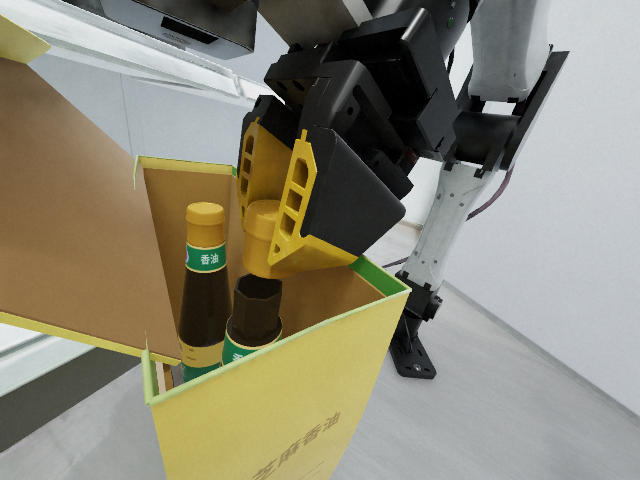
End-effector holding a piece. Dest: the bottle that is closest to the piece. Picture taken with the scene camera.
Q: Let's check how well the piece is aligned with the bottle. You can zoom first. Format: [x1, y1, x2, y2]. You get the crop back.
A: [190, 190, 330, 330]
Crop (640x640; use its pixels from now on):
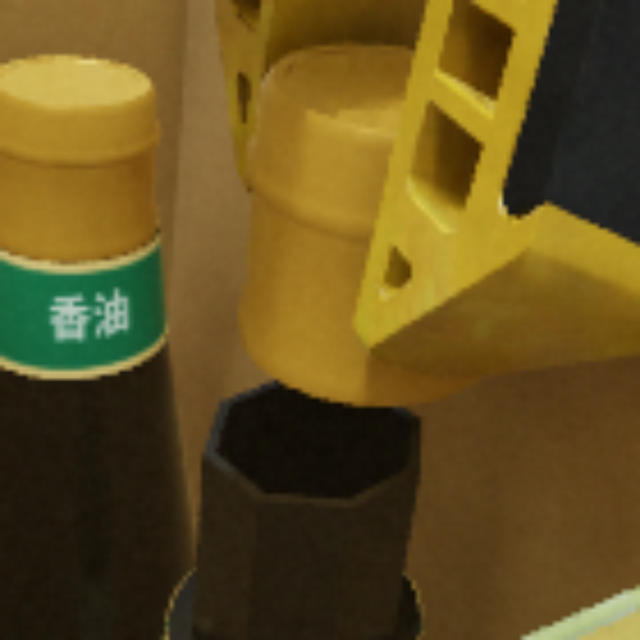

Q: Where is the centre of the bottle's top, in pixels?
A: [319, 435]

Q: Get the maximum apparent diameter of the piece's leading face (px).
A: 263 px

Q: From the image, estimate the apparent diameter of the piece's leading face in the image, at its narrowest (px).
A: 141 px

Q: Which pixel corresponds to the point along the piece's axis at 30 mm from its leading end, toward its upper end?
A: [399, 117]

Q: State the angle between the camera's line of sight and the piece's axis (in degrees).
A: 57°

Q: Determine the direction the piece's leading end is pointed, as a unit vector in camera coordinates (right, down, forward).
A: [-0.19, 0.88, 0.43]

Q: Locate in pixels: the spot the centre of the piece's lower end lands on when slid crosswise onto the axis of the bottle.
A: [327, 358]

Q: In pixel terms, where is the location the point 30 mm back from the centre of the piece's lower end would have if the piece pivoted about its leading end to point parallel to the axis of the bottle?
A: [398, 115]

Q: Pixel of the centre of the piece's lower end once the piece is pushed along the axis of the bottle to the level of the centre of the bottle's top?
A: [364, 402]

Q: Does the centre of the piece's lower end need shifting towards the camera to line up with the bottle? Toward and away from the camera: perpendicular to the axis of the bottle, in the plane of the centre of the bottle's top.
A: yes

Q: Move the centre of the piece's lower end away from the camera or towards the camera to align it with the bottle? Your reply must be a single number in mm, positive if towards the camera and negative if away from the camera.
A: 7.8
